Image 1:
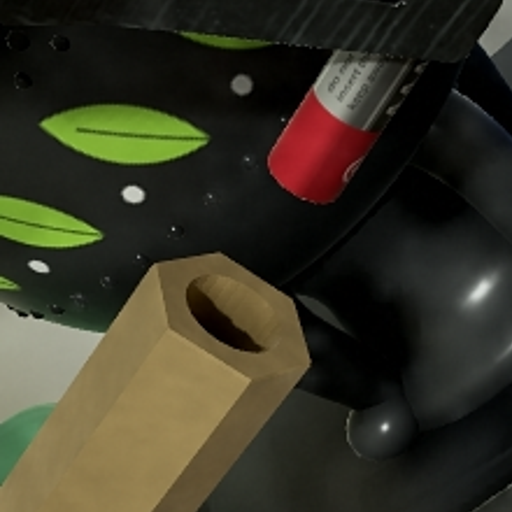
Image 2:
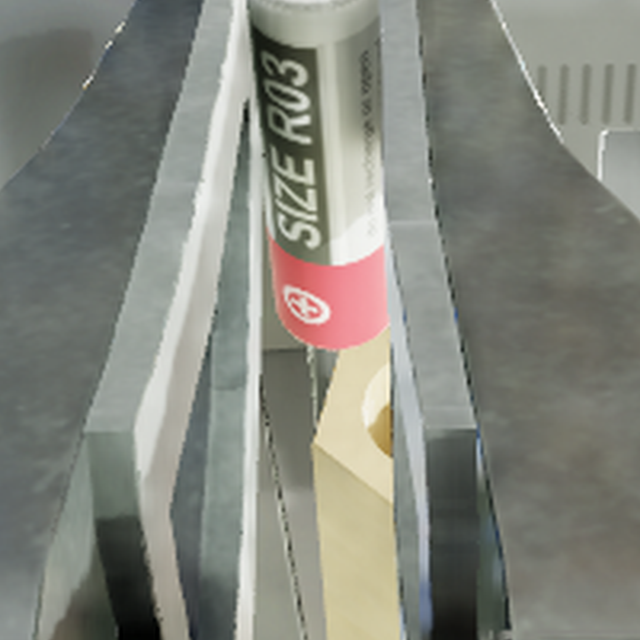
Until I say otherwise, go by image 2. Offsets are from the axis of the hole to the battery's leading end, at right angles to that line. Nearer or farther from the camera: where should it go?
farther

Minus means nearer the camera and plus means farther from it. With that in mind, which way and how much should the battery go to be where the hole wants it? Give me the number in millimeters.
+1 mm

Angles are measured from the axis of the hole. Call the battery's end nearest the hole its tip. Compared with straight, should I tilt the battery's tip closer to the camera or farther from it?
Closer to the camera.

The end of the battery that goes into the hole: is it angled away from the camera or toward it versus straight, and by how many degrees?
Away from the camera, 2°

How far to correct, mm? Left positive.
-9 mm
